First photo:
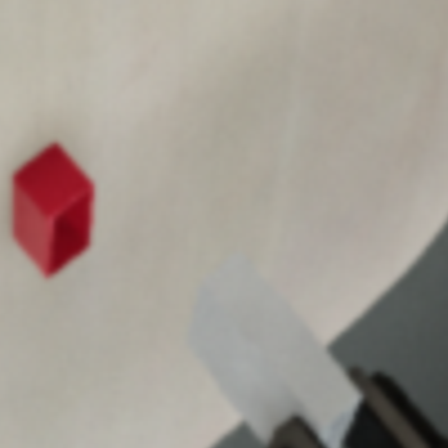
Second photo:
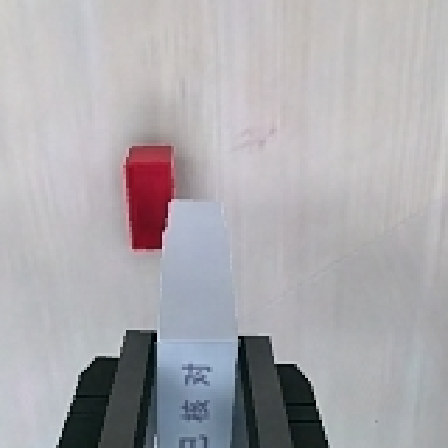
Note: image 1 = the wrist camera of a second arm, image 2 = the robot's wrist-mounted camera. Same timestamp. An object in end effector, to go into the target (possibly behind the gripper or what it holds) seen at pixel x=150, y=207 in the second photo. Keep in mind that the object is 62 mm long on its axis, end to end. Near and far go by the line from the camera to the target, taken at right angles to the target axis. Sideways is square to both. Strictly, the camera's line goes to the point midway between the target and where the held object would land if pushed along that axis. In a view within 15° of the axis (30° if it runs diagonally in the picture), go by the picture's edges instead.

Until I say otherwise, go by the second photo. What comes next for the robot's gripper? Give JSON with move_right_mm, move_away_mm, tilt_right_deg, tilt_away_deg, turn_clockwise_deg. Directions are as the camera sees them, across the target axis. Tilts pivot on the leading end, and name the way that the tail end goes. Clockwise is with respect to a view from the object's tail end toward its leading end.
{"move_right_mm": -15.6, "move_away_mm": 9.6, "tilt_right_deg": 1, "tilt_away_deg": 0, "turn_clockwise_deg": -3}
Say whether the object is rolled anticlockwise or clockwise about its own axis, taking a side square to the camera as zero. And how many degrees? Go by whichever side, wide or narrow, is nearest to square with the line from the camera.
2° clockwise
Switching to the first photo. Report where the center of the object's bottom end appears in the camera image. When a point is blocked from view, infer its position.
[212, 297]
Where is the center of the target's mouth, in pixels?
[70, 232]
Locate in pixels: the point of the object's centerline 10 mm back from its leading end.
[230, 320]
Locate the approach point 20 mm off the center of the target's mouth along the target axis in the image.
[106, 274]
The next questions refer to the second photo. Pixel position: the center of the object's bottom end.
[194, 254]
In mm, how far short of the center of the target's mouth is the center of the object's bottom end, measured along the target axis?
53.0 mm
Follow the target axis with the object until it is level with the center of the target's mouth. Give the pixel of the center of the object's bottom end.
[193, 187]
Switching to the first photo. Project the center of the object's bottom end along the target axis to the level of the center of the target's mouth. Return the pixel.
[113, 185]
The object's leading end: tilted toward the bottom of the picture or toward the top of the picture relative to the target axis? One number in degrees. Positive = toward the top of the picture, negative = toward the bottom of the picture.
1
